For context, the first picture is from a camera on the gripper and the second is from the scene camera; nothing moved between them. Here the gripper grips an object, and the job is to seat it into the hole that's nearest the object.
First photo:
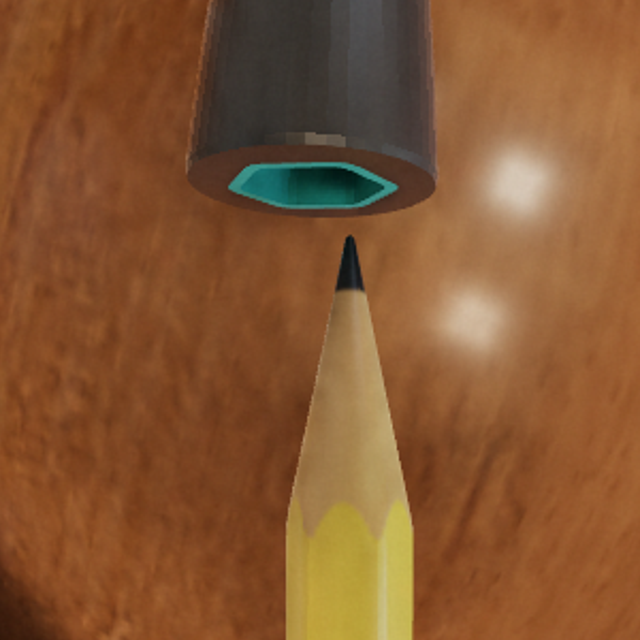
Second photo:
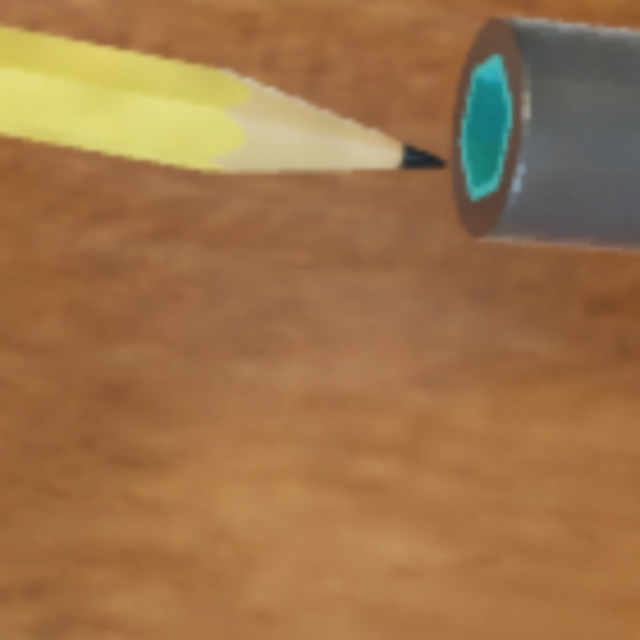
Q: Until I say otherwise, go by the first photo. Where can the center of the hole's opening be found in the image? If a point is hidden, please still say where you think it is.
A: (311, 188)
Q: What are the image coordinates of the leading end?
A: (350, 234)
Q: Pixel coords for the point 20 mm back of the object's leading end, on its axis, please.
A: (348, 529)
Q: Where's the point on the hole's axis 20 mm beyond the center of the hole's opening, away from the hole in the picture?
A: (302, 483)
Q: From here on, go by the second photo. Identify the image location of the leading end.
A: (447, 164)
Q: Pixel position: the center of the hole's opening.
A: (485, 127)
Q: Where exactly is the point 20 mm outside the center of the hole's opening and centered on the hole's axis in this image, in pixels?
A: (232, 103)
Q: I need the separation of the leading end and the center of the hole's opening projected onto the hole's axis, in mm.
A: 2.9 mm
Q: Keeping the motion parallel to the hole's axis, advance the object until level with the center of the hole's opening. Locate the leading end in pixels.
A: (483, 168)
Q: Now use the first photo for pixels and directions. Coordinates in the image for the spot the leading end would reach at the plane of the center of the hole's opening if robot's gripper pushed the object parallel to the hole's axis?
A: (350, 195)
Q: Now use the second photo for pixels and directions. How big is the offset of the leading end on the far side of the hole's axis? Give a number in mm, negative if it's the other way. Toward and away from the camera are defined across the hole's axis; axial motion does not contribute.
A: -0.4
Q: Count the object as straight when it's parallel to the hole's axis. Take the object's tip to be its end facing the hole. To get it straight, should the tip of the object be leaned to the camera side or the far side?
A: Lean it 8.5° to the camera side.
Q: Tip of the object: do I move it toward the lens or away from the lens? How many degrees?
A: Toward the lens, 8.5°
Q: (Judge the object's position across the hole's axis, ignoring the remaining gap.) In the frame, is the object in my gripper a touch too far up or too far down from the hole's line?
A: down
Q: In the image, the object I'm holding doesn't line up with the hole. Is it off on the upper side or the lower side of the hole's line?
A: lower
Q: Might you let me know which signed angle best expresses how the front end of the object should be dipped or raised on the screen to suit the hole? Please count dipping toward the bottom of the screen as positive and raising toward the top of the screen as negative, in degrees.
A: -5.1°
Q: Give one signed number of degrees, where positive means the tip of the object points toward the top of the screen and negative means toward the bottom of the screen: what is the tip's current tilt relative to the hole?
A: -5.1
